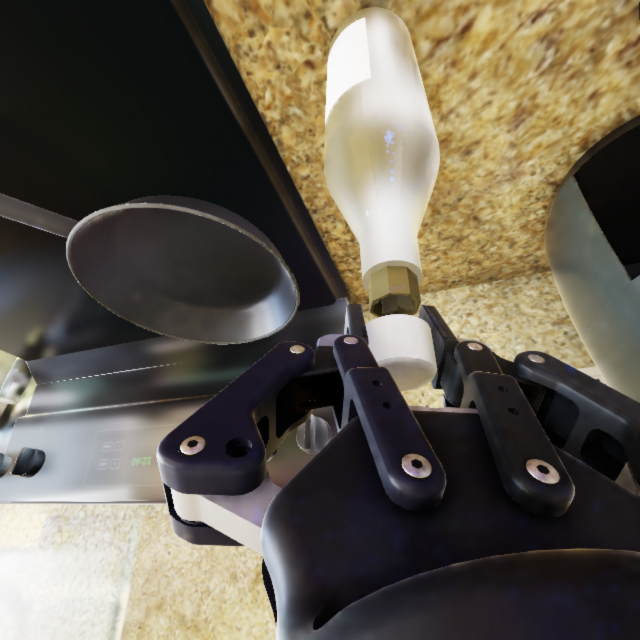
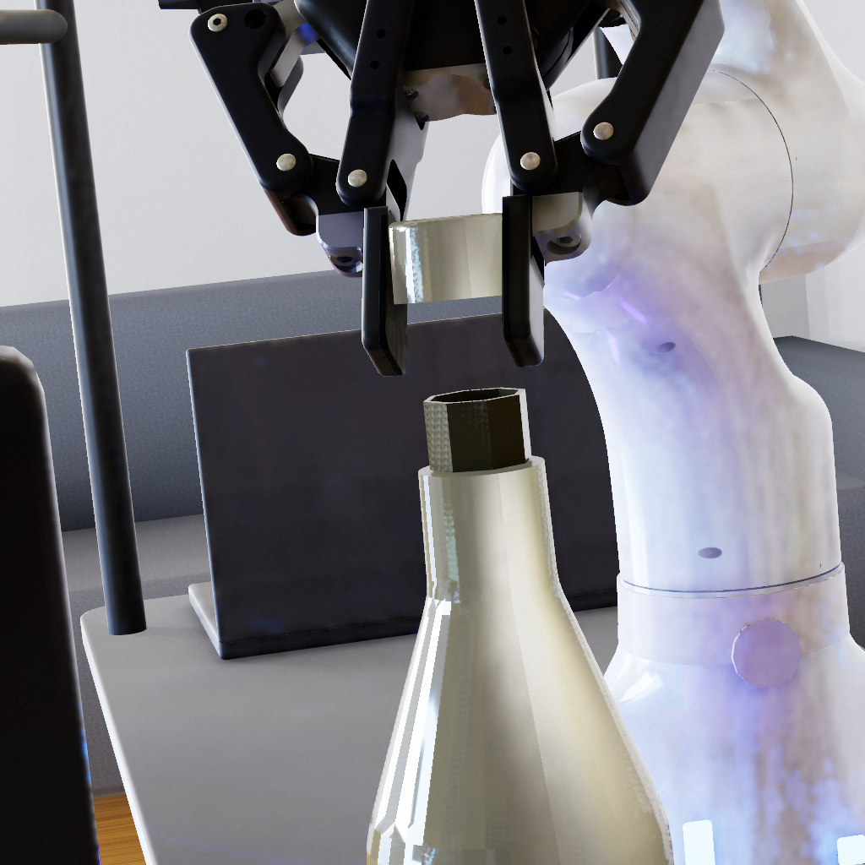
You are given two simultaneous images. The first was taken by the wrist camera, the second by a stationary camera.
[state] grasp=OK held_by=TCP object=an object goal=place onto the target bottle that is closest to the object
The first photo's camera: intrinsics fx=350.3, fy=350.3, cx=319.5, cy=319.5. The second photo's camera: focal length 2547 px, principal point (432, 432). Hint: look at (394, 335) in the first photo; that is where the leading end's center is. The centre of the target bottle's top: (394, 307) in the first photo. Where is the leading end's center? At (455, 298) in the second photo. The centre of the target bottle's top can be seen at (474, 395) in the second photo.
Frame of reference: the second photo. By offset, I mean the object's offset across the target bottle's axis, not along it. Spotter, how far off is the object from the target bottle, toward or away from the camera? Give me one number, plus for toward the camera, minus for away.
-12.0 mm
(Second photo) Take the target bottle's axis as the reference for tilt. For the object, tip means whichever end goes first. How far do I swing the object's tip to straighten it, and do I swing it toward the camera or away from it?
4.0°, away from the camera
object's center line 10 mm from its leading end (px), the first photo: (396, 355)
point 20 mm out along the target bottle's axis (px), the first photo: (398, 343)
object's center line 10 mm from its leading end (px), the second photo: (451, 258)
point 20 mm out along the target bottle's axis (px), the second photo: (466, 313)
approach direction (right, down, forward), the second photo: [0.10, 0.99, 0.13]
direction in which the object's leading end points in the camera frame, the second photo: [0.09, 0.99, 0.06]
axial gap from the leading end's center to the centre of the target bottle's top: 22.8 mm
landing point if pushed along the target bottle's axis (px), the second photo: (464, 390)
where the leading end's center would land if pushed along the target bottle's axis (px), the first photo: (390, 293)
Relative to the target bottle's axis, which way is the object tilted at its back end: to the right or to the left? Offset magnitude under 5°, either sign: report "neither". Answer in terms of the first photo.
neither
